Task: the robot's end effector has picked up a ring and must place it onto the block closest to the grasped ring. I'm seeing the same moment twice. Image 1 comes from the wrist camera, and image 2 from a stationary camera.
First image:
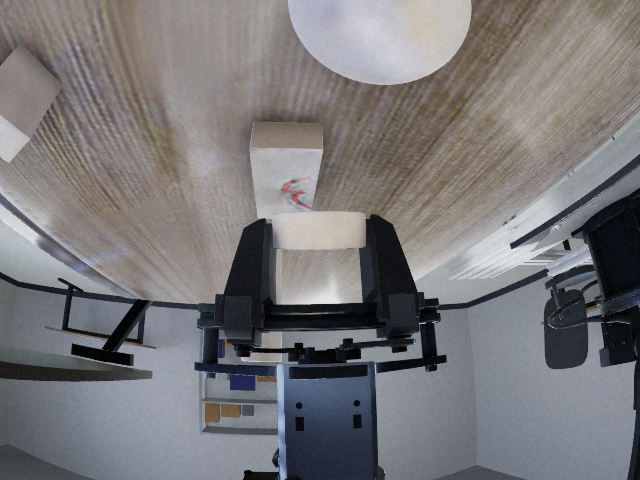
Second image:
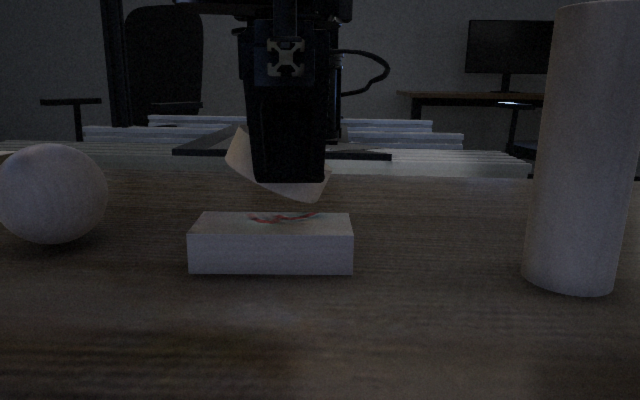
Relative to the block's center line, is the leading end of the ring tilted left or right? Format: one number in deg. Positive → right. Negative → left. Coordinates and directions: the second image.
-25.4
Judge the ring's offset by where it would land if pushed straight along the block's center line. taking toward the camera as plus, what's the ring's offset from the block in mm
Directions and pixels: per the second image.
-15.7 mm
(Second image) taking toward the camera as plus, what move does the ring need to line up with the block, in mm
+15.7 mm
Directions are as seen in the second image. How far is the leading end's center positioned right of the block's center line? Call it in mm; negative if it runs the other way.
-0.6
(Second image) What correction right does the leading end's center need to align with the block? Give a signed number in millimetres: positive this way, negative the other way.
0.6
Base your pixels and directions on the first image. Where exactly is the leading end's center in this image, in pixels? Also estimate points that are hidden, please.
[318, 213]
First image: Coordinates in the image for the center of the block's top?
[284, 190]
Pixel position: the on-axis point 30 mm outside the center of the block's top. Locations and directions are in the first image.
[283, 249]
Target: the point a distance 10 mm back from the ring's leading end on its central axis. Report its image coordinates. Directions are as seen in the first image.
[319, 236]
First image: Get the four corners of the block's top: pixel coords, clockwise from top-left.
[248, 147], [323, 150], [309, 220], [257, 219]
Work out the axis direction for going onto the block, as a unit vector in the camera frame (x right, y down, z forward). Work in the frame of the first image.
[-0.03, -0.92, 0.40]
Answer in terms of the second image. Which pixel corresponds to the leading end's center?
[271, 179]
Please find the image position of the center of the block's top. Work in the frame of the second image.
[273, 222]
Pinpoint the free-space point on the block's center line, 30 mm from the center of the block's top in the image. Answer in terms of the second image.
[272, 143]
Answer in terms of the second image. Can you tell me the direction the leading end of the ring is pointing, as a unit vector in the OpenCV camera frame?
[-0.44, 0.88, 0.18]
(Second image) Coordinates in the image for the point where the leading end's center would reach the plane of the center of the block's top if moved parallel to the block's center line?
[271, 211]
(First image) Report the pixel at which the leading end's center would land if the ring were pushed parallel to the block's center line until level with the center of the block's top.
[318, 189]
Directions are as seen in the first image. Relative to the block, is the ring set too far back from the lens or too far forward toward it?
Too far forward toward the lens, 0.9 mm.
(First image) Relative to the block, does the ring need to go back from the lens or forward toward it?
Back from the lens, 0.9 mm.
